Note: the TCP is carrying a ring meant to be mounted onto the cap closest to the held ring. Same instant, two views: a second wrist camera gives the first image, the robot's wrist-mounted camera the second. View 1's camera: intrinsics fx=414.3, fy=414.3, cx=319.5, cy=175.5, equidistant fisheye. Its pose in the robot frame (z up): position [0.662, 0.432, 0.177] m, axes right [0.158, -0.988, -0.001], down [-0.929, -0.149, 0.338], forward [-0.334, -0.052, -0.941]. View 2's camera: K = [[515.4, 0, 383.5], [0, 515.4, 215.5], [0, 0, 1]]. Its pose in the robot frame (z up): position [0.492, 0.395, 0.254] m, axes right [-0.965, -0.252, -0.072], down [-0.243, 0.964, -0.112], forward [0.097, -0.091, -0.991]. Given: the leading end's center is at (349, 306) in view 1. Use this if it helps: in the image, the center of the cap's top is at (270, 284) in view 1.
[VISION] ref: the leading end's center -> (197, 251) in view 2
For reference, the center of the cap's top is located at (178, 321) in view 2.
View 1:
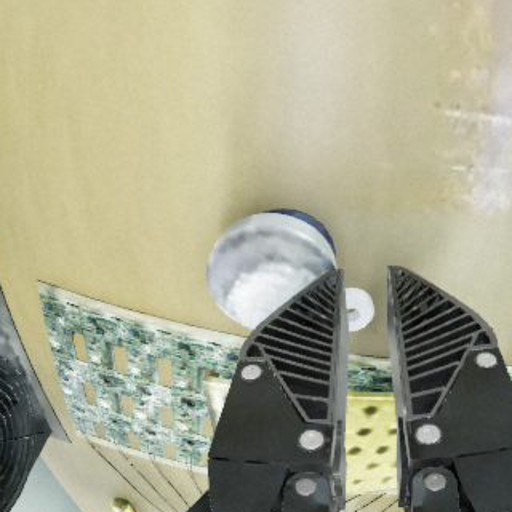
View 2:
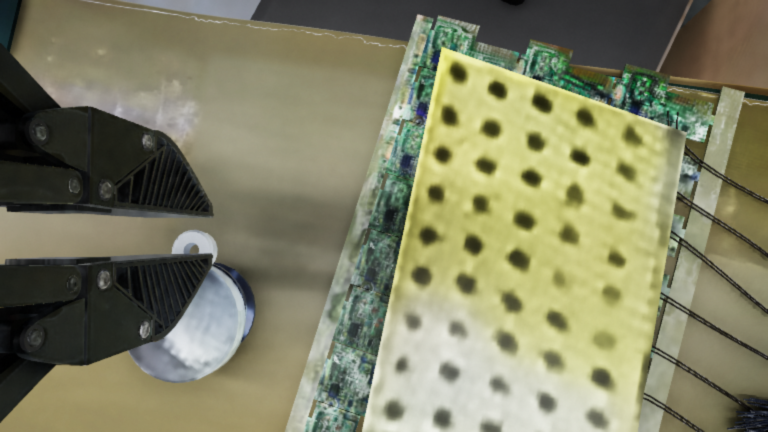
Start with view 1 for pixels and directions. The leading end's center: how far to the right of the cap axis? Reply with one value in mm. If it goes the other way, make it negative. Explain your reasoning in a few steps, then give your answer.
Leading end at (349, 306), cap at (270, 284)
Gap along the axis ≈ 4.7 mm
Pushed straight on, it lands at (348, 298)
Its miss has a component of 78.6 px to the right
Scale that way ≈ 2.88 px/mm
Offset = 78.6 / 2.88 = 27.3 mm
So: +27.3

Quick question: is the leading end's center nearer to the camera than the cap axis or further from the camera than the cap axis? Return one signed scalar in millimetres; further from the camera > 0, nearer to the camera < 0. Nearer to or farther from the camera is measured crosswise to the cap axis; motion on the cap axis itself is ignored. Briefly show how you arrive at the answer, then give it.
View 1: leading end at (349, 306), cap at (270, 284)
View 2: leading end at (197, 251), cap at (178, 321)
Let g be the gap along the axis, d the offset away from view 1's camera, and s the offset to the right in view 1
s ≈ 27.3 mm
In view 1 it looks 2.8 mm out along the axis: 0.58 g + 0.8 d - 0.13 s = 2.8
In view 2 it looks -9.8 mm out along the axis: 0.44 g - 0.85 d - 0.29 s = -9.8
Solving: g = 4.6 mm, d = 4.6 mm
So: +4.6
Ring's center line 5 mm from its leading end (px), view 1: (351, 315)
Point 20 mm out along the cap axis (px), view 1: (263, 321)
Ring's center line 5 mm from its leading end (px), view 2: (191, 250)
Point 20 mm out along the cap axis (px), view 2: (151, 326)
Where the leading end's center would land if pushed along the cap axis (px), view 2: (202, 252)

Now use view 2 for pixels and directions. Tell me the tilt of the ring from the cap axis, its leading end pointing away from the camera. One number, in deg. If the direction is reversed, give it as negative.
0
